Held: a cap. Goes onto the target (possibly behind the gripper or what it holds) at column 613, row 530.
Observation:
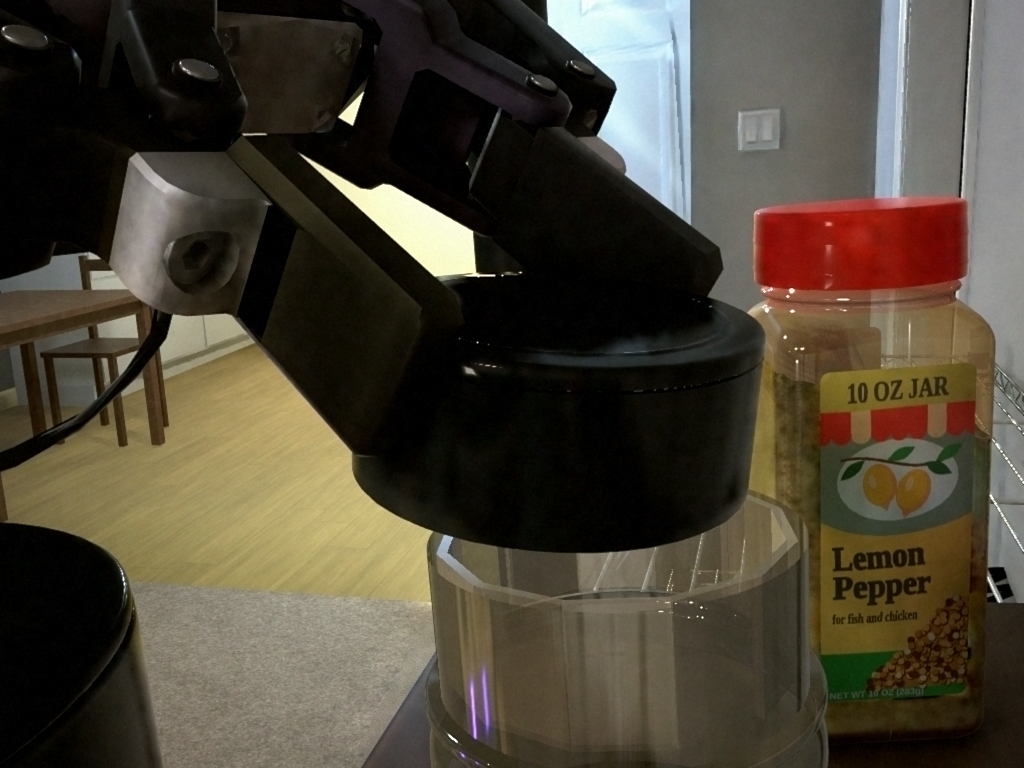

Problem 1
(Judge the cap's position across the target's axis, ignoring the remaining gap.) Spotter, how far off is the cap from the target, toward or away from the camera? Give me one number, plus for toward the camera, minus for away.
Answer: -5.1 mm

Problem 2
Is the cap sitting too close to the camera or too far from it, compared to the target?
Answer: Too far

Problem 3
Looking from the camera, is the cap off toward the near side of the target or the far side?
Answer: Far side

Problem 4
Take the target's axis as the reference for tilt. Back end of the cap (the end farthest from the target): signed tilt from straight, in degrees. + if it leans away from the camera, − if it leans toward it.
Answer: -5.0°

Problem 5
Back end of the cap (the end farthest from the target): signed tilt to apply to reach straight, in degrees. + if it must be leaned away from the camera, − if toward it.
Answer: 5.0°

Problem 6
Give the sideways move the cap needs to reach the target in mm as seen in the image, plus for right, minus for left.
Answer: +8.3 mm

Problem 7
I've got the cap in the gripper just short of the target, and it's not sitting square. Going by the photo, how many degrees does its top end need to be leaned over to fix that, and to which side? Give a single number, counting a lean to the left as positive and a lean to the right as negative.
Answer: 7.1°
